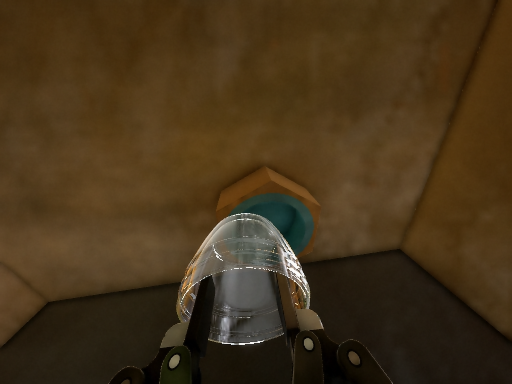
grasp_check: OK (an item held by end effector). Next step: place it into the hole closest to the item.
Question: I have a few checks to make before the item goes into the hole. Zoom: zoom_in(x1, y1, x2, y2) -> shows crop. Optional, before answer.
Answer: zoom_in(120, 110, 350, 340)
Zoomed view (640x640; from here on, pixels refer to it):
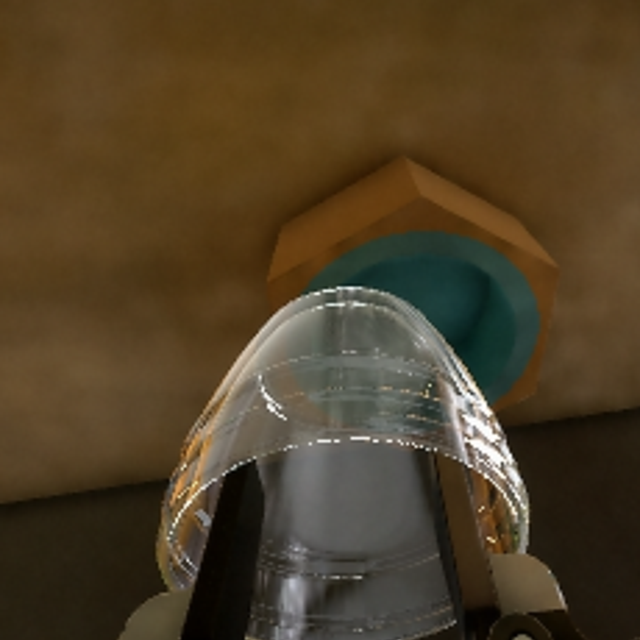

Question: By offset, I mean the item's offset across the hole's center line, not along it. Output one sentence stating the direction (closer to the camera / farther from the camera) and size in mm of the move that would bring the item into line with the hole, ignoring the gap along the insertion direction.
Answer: Move it 8 mm farther from the camera.

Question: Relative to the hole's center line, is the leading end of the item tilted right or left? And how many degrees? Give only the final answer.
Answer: 2° right

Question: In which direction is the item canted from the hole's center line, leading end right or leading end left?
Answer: Right

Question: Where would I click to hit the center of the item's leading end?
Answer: (349, 360)

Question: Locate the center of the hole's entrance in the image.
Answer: (414, 345)

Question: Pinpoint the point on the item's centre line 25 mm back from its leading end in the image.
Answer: (348, 417)

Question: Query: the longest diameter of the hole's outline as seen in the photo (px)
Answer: 208

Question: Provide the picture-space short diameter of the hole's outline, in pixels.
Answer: 162

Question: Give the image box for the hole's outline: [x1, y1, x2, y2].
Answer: [310, 254, 515, 418]

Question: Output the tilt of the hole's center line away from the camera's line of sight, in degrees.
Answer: 42

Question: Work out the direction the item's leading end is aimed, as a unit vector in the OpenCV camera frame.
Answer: [-0.05, -0.42, 0.90]

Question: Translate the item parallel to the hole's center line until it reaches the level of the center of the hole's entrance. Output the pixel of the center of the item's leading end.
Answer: (348, 338)
